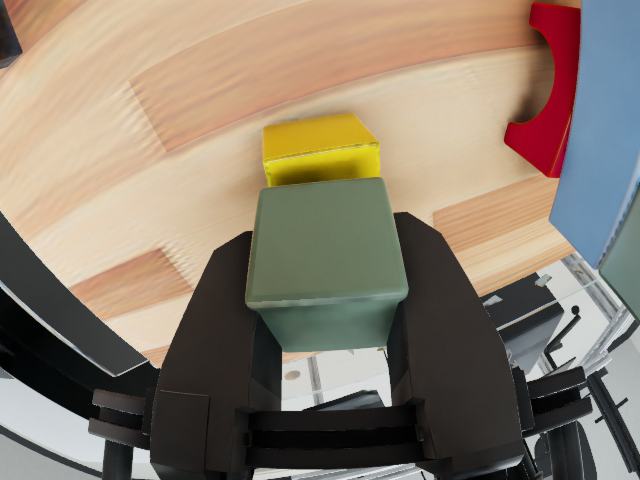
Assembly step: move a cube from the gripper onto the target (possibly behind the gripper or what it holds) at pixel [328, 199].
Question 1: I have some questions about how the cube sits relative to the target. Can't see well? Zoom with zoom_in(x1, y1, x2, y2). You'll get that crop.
zoom_in(160, 50, 450, 340)
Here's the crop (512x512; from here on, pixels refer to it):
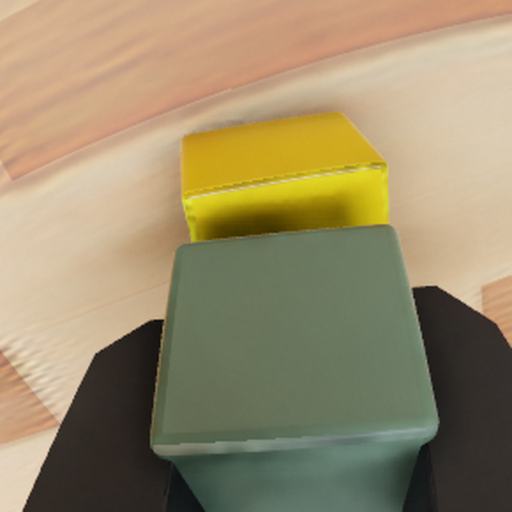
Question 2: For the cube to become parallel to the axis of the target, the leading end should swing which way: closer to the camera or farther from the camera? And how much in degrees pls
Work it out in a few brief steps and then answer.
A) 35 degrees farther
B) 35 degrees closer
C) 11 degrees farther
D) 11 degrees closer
Leading end at (295, 303)
20 mm back along its center line: (300, 427)
If it were straight, that would be at (324, 402)
The difference has a component of 21.6 px farther from the camera
At about 5.49 px/mm, that's 21.6 / 5.49 = 3.9 mm
Its rear end leans asin(3.9 / 20) = 11° that way, so its leading end points closer to the camera
So: C
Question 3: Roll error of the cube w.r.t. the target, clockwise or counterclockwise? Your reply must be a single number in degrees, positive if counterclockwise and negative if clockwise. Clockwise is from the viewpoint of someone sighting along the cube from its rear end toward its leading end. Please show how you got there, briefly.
Across its leading end, its midline runs from (198, 312) to (393, 294)
Matched to the target, that would run from (197, 310) to (393, 296)
So it's rolled about 2° counterclockwise
So: 2
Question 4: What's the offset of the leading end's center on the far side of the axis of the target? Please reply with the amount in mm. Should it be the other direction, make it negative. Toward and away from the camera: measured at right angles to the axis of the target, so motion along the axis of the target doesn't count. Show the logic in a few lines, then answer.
Leading end at (295, 303), target at (297, 263)
Gap along the axis ≈ 6.3 mm
Pushed straight on, it lands at (288, 279)
Its miss has a component of 12.4 px farther from the camera
Scale that way ≈ 5.46 px/mm
Offset = 12.4 / 5.46 = 2.3 mm
So: 2.3
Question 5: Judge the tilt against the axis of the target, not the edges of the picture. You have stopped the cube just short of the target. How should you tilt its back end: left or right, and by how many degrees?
Right, 11°
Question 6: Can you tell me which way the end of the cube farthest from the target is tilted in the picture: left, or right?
Left
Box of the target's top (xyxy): [179, 159, 392, 354]
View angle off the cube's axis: 50 degrees
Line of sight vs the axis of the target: 33 degrees
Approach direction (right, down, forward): [-0.16, -0.62, 0.77]
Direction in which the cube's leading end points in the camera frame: [-0.02, -0.80, 0.60]
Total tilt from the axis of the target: 16 degrees
